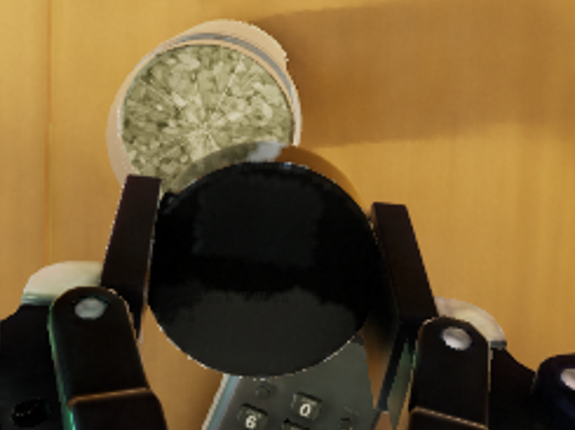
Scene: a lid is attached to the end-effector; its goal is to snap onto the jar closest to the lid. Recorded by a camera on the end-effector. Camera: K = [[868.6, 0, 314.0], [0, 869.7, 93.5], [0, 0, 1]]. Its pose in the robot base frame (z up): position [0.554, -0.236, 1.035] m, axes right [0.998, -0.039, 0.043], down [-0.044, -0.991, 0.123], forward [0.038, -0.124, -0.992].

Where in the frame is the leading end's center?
(261, 246)
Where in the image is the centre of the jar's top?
(206, 129)
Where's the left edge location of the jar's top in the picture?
(121, 129)
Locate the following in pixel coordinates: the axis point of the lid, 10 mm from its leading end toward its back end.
(262, 269)
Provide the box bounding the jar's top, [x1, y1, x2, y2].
[123, 46, 288, 209]
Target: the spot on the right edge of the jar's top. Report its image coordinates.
(290, 128)
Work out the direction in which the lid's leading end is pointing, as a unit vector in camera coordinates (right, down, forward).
[-0.08, -0.26, 0.96]
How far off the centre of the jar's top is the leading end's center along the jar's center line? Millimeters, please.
Unclear from nearly end-on: about 3 to 23 mm. A look from the side would settle it.
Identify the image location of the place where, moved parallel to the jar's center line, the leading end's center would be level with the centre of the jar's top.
(263, 221)
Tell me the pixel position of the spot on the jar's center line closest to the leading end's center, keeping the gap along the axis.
(198, 145)
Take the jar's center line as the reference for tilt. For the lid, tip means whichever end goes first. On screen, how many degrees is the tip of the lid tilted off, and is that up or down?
8°, up
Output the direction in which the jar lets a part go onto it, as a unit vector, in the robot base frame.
[0.00, 0.00, -1.00]
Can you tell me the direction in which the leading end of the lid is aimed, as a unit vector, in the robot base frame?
[-0.03, 0.14, -0.99]
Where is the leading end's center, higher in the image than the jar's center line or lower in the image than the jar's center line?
Lower
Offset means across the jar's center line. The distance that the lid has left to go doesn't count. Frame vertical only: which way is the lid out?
Toward the bottom
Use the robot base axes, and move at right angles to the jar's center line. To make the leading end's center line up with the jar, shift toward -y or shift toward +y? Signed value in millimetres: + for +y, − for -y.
21.5
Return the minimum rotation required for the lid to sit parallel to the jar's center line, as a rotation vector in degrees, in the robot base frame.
[-8, -2, 0]
